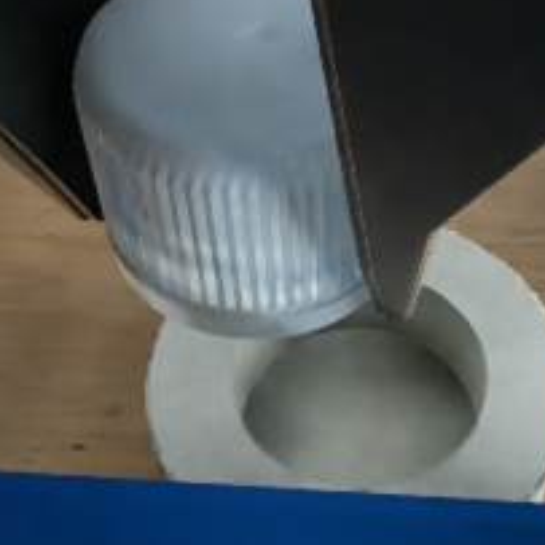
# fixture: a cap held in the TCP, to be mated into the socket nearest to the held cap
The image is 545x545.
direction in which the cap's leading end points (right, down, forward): [-0.05, 0.57, 0.82]
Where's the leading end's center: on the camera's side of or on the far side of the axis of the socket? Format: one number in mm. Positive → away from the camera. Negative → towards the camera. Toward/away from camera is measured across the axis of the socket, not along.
2
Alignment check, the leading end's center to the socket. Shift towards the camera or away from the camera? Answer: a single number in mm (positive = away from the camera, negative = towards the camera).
-2
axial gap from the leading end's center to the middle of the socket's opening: 29 mm
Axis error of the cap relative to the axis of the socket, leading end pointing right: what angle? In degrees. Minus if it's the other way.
-1
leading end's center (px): (260, 220)
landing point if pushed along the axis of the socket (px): (276, 362)
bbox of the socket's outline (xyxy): [230, 270, 487, 486]
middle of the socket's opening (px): (359, 371)
